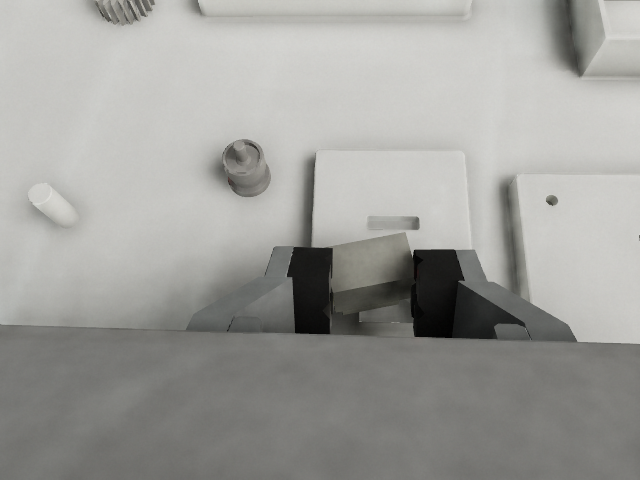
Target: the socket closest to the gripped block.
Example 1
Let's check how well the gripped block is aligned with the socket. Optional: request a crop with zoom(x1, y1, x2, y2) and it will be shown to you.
zoom(250, 220, 430, 400)
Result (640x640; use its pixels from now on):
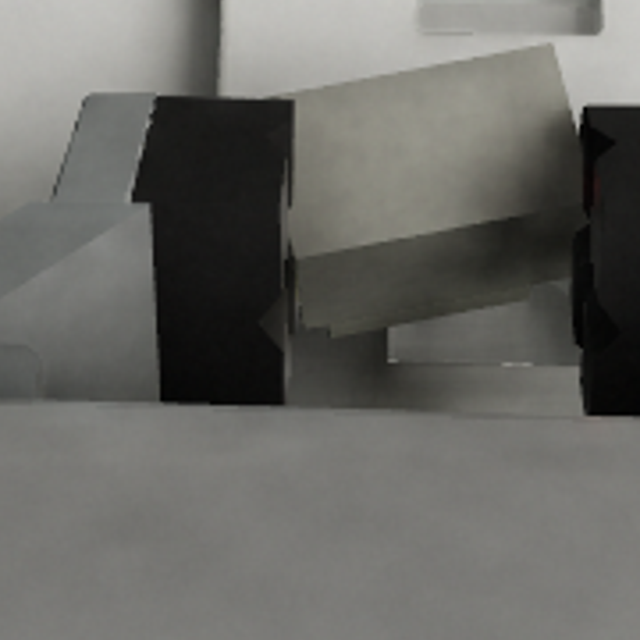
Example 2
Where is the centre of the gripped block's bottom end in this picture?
[418, 272]
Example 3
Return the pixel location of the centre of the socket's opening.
[501, 303]
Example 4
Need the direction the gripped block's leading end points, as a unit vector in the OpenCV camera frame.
[0.06, 0.42, 0.90]
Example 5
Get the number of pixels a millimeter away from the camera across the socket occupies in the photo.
11.6
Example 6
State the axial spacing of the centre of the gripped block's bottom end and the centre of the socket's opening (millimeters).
4.4 mm
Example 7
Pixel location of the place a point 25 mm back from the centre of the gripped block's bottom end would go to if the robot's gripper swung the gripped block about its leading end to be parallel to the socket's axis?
[434, 173]
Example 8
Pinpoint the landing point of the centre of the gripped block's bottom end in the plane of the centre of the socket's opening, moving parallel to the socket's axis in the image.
[416, 286]
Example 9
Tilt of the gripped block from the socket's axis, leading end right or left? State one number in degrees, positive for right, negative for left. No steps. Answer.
2
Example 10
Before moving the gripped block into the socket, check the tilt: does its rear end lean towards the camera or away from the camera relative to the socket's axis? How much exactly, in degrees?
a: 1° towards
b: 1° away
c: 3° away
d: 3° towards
c
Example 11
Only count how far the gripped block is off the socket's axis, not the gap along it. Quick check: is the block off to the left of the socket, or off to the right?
It's off to the left.
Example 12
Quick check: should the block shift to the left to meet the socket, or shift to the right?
It should shift to the right.
